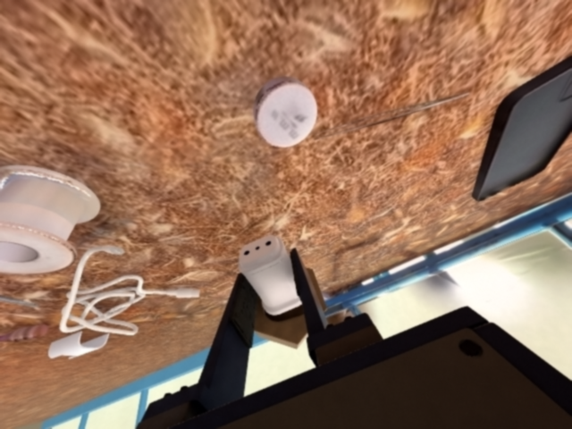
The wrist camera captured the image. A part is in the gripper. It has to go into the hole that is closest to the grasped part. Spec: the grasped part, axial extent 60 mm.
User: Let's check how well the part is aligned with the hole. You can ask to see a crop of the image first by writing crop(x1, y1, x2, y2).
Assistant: crop(220, 210, 360, 350)
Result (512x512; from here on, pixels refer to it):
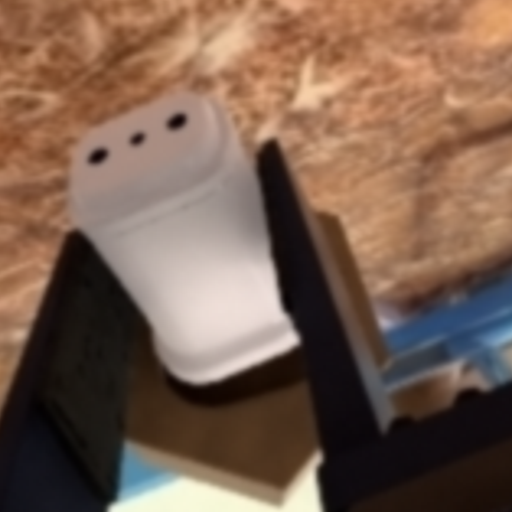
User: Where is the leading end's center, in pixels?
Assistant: [240, 305]
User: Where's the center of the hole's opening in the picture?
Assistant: [240, 316]
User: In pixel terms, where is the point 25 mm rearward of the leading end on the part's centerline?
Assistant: [201, 242]
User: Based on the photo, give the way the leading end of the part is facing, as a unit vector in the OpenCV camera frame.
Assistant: [0.36, 0.79, 0.50]
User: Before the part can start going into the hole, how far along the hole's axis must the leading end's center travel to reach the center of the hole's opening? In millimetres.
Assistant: Unclear at this size: probably 0 to 15 mm. A closer look would help.
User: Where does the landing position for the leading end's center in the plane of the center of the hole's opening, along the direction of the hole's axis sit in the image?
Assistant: [241, 317]
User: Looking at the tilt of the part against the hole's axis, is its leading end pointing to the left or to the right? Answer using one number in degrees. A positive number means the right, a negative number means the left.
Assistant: 19
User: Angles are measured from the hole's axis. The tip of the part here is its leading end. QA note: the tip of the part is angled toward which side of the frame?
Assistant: Right
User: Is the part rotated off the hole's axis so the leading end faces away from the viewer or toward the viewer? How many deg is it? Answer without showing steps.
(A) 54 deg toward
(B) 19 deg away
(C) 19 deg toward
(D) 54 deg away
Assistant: C
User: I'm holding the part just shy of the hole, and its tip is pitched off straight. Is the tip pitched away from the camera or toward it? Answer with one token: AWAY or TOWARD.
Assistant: TOWARD
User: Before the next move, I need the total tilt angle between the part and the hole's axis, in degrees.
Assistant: 26
